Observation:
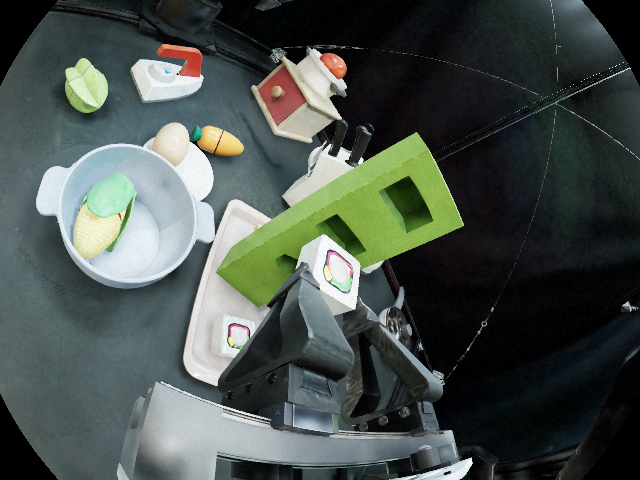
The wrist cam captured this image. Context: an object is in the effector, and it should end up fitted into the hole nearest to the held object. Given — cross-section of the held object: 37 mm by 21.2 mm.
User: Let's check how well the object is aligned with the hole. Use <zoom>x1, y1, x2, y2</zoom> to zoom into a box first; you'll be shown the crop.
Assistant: <zoom>220, 150, 390, 320</zoom>
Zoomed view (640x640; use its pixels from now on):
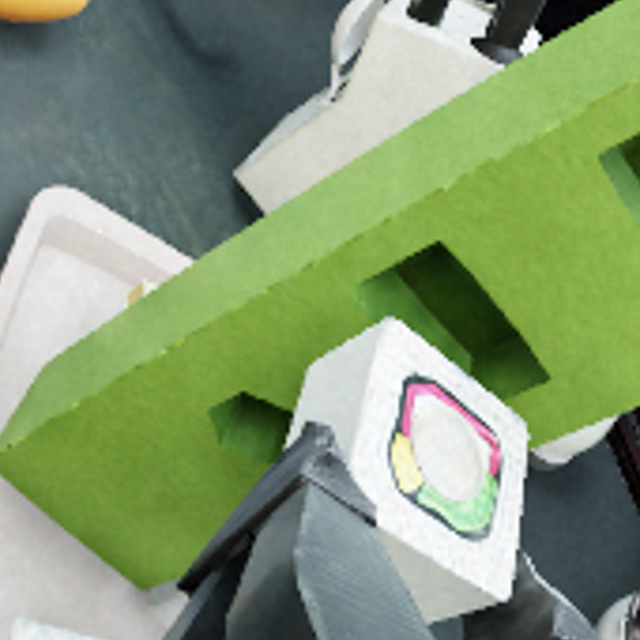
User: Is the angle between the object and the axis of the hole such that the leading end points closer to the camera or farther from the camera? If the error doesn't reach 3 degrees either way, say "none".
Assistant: closer
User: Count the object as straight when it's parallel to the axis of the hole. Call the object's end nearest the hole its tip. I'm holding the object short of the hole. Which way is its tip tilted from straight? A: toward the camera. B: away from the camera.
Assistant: A
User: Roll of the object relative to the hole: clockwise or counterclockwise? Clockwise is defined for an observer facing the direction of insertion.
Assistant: counterclockwise
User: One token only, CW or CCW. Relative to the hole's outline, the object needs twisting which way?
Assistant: CW
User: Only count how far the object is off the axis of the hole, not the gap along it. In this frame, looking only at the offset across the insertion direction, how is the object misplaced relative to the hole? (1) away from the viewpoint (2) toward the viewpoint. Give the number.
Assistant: 2
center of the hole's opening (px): (452, 335)
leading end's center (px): (422, 391)
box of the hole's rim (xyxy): [344, 237, 555, 419]
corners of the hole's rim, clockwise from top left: (344, 291), (442, 237), (555, 378), (460, 419)
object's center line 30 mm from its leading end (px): (394, 533)
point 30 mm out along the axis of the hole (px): (432, 443)
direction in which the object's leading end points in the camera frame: [0.18, -0.73, 0.66]
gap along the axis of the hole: 21 mm
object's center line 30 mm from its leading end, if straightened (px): (395, 519)
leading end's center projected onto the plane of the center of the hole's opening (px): (437, 320)
